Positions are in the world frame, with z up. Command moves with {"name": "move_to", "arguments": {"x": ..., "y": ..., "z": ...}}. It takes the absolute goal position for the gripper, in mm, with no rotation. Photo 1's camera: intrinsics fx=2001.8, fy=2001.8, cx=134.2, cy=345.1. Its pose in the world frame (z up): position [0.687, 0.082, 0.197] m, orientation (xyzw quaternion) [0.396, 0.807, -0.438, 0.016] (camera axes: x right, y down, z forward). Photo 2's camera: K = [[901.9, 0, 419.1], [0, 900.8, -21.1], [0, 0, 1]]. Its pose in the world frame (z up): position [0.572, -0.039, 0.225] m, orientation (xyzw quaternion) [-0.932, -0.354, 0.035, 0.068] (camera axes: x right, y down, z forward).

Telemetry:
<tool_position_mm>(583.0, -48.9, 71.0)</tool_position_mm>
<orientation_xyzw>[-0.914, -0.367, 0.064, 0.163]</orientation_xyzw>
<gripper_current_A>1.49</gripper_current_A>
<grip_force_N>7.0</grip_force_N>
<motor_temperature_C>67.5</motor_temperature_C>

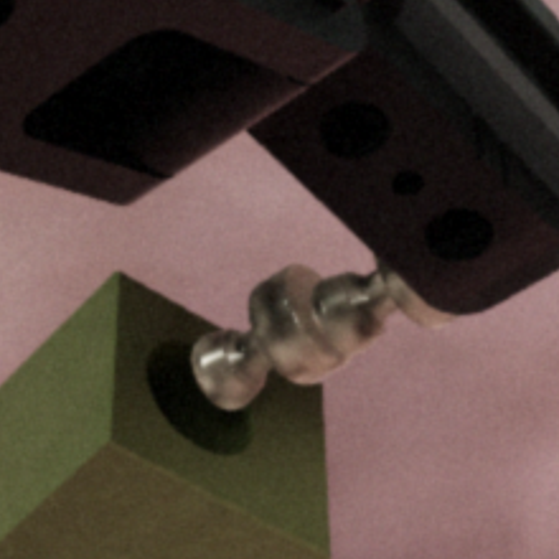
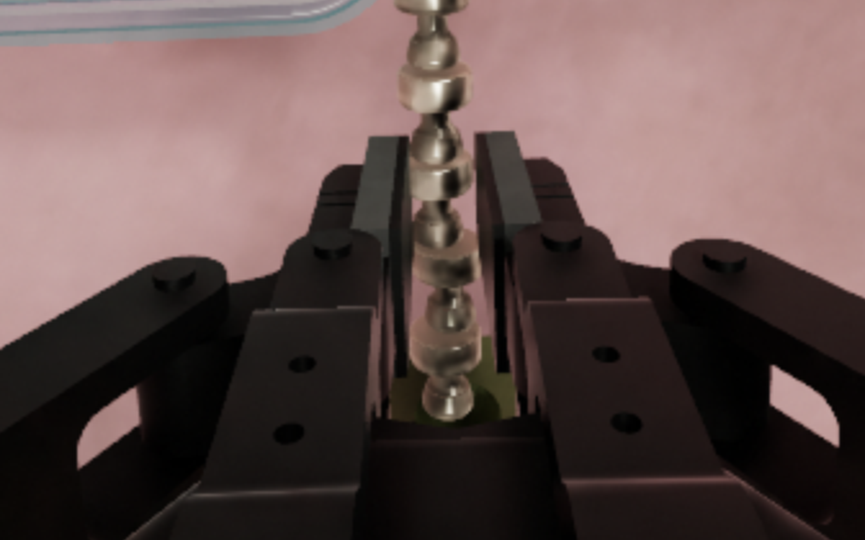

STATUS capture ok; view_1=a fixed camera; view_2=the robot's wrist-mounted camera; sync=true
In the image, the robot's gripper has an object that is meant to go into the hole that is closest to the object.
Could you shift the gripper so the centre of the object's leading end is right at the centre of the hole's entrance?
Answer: {"name": "move_to", "arguments": {"x": 585.2, "y": -48.6, "z": 70.3}}
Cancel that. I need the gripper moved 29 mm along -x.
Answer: {"name": "move_to", "arguments": {"x": 554.0, "y": -48.9, "z": 71.0}}
